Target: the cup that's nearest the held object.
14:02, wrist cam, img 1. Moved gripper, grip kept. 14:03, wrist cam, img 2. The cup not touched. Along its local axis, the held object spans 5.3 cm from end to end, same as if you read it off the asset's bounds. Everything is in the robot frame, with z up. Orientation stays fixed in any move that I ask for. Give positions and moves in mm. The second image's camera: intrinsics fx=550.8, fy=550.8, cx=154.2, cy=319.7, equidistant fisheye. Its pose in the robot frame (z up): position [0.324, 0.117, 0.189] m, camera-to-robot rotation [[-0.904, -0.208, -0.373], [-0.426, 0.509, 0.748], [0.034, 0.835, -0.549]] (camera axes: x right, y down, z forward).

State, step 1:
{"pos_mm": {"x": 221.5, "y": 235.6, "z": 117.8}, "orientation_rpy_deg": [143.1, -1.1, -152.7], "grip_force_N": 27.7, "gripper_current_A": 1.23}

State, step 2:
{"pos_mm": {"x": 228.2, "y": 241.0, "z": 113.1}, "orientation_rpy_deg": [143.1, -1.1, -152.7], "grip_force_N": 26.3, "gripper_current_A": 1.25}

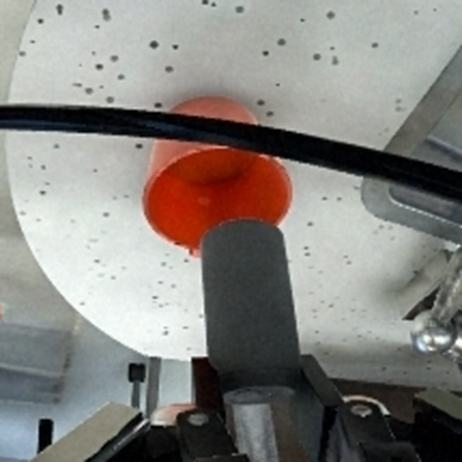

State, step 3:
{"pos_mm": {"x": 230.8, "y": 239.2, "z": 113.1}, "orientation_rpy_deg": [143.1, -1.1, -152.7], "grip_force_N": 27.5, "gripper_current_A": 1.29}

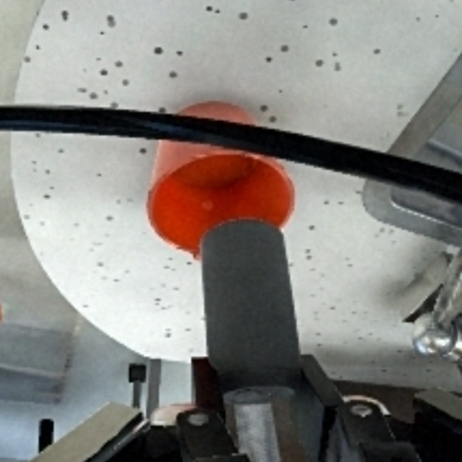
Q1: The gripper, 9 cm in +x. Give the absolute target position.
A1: {"x": 320.8, "y": 239.2, "z": 113.1}
